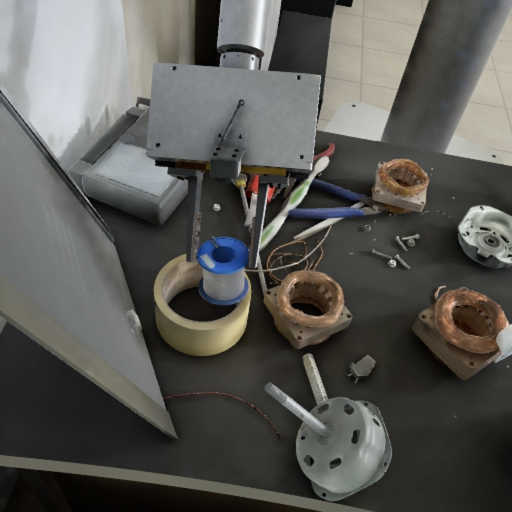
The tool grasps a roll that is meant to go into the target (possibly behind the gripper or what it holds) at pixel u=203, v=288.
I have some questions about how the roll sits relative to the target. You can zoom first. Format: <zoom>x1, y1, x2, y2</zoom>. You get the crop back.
<zoom>160, 180, 350, 370</zoom>
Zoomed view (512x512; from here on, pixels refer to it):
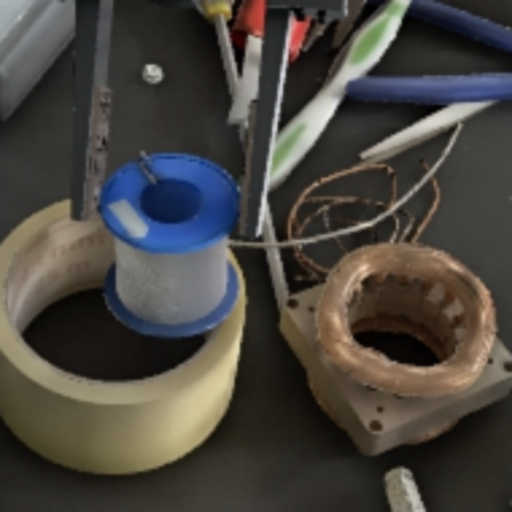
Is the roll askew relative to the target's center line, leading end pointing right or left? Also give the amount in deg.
4° right
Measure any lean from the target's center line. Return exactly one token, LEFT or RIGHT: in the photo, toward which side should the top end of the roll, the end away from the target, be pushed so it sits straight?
RIGHT
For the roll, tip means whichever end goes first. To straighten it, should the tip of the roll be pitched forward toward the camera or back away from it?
The tip should be pitched back away from the camera.
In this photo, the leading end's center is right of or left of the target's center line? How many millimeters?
20.4 mm right
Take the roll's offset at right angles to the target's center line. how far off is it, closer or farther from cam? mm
closer, 2.0 mm
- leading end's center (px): (171,288)
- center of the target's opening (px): (116,292)
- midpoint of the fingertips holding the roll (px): (167,223)
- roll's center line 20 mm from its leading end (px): (171,249)
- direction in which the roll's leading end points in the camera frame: [-0.03, 0.73, 0.68]
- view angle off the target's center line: 37°
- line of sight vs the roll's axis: 44°
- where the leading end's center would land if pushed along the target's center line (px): (170,300)
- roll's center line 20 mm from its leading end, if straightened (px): (174,254)
